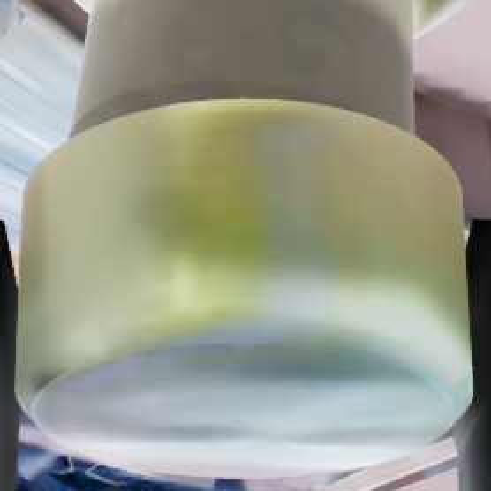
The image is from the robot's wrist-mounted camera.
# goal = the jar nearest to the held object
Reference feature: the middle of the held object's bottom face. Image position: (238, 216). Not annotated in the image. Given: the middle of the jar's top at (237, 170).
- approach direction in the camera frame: [0.12, -0.90, 0.42]
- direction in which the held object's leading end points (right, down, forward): [0.03, -0.90, 0.44]
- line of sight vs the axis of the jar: 62°
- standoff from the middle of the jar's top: 6.9 mm
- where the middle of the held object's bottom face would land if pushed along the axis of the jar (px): (243, 159)
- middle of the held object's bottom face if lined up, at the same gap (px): (232, 226)
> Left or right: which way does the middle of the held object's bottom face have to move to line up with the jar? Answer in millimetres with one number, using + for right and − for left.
-0.6
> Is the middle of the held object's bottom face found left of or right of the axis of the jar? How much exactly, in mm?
right, 0.6 mm
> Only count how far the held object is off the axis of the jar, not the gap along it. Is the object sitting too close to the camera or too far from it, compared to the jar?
Too close
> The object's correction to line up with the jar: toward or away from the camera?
Away
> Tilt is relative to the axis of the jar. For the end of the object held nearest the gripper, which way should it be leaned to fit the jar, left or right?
left
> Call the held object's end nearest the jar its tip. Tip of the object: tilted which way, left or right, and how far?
5° to the left
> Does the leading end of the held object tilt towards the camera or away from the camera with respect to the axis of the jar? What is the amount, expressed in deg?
away, 1°
